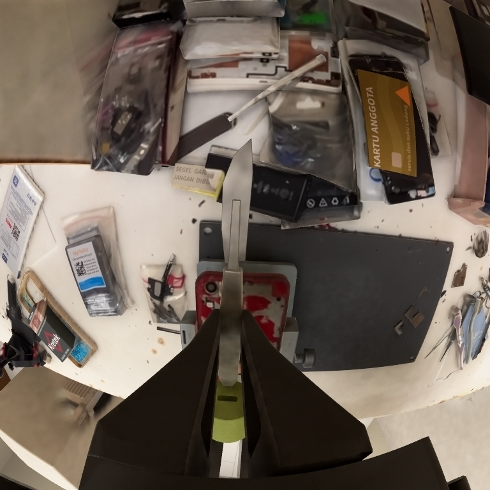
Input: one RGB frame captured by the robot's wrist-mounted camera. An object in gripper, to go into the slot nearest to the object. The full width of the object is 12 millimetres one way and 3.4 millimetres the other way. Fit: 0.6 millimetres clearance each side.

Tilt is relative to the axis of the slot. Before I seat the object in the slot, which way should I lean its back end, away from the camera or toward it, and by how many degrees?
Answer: Away from the camera, by 18 degrees.
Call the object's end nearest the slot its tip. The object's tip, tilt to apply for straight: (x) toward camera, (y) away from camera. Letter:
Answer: x
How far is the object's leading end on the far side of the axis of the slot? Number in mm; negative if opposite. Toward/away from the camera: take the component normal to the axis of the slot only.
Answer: +9.5
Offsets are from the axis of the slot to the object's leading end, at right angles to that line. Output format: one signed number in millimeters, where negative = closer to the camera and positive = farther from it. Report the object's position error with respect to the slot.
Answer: 9.5
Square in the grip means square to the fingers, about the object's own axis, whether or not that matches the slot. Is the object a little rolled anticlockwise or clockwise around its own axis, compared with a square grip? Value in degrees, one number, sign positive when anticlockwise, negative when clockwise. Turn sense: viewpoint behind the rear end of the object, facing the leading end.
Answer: -4
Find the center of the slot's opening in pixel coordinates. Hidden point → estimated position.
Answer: (227, 398)
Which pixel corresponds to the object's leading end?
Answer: (228, 384)
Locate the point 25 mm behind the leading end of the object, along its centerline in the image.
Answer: (228, 367)
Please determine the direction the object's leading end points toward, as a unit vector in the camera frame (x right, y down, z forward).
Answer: [-0.07, 0.84, 0.54]
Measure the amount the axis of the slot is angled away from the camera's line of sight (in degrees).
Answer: 39
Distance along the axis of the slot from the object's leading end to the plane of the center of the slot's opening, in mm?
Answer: 4.1 mm
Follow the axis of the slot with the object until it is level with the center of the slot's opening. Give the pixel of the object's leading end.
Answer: (227, 388)
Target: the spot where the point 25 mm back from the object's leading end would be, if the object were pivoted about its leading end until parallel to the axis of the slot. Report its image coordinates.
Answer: (228, 357)
